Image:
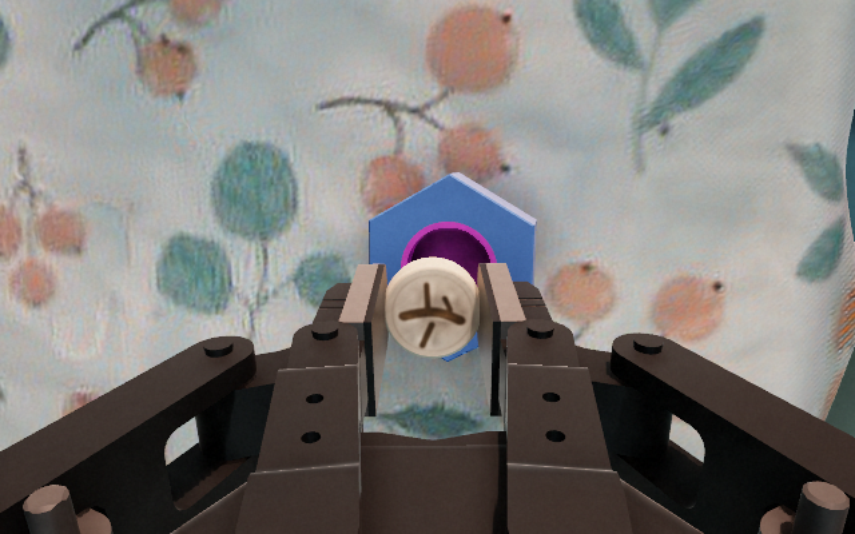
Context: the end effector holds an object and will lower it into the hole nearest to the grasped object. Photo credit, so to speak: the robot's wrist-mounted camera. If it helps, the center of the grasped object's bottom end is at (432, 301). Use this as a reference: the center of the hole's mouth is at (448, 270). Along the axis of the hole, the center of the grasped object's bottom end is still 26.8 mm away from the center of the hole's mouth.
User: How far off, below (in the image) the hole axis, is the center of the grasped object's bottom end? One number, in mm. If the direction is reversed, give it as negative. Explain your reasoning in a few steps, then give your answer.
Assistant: Leading end at (432, 301), hole at (448, 270)
Gap along the axis ≈ 26.8 mm
Pushed straight in, it lands at (450, 282)
Its miss has a component of 11.4 px down in the image
Scale that way ≈ 3.22 px/mm
Offset = 11.4 / 3.22 = 3.5 mm
=> 3.5
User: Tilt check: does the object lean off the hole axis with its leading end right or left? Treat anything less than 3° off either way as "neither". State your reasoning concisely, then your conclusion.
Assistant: Leading end at (432, 301)
10 mm back along its center line: (432, 313)
If it were straight, that would be at (424, 310)
The difference has a component of 7.8 px right
At about 3.94 px/mm, that's 7.8 / 3.94 = 2.0 mm
Its back end leans asin(2.0 / 10) = 12° that way, so its leading end points left
=> Left
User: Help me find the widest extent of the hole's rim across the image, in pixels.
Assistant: 86
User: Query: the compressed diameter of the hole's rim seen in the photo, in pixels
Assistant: 83
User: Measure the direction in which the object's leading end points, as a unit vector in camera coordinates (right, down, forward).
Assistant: [0.01, -0.25, 0.97]
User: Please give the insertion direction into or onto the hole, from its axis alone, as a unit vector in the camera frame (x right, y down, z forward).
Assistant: [0.21, -0.17, 0.96]
